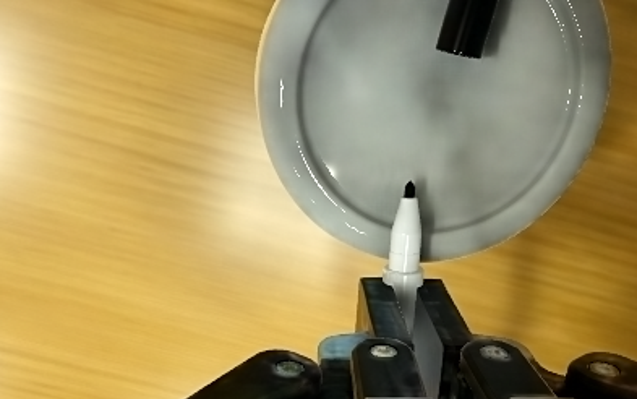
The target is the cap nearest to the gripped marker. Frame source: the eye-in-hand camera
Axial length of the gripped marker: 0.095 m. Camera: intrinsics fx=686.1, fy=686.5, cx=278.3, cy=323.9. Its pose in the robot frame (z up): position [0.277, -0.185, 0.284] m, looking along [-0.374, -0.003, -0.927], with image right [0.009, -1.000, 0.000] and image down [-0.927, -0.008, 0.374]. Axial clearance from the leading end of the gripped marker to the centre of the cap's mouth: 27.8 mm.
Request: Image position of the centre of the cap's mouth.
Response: (457, 54)

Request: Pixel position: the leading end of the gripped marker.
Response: (410, 179)

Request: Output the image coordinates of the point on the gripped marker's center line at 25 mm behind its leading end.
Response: (402, 283)

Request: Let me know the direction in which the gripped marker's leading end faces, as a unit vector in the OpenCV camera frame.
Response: [0.01, -0.93, -0.37]

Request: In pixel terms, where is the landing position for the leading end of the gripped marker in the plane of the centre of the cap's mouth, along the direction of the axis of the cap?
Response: (446, 52)

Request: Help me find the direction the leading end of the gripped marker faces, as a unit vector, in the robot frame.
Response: [1.00, 0.00, -0.01]

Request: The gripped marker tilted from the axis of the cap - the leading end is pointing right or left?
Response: Left

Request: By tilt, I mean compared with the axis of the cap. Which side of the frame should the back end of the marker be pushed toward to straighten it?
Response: Left

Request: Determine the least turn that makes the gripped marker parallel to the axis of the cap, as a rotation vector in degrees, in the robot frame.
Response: [0, -1, -12]

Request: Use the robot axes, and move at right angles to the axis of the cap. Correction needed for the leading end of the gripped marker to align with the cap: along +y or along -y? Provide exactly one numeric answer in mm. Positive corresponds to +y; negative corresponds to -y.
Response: -2.1
